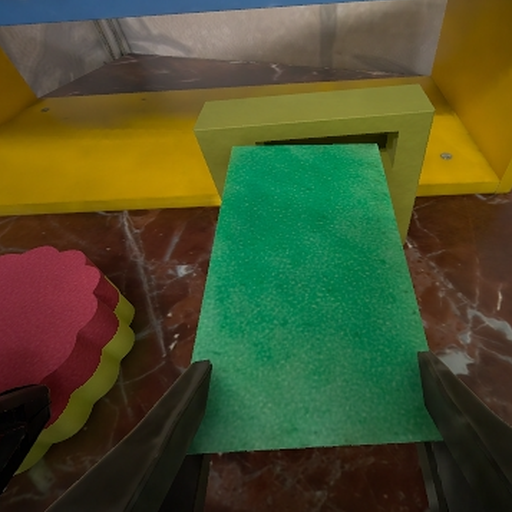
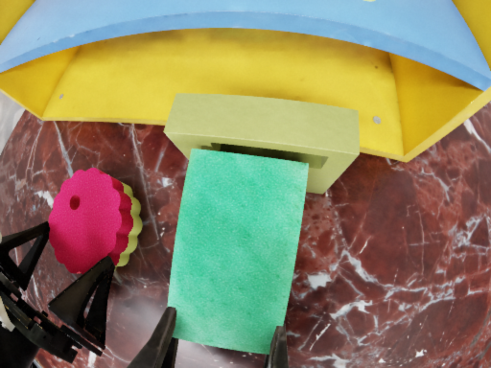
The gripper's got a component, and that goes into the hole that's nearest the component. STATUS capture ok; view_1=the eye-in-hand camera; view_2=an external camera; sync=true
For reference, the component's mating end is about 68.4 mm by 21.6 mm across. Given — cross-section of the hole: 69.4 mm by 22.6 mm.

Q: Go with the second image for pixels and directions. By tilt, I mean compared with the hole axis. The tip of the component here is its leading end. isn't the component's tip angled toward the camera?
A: yes

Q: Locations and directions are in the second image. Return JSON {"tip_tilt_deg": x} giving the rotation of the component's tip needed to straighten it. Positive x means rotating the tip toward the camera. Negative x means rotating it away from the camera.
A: {"tip_tilt_deg": -6}

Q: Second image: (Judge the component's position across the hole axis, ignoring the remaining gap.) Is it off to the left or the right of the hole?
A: left

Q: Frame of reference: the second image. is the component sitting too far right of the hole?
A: no

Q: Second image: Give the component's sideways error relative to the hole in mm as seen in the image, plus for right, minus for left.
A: -11.1 mm
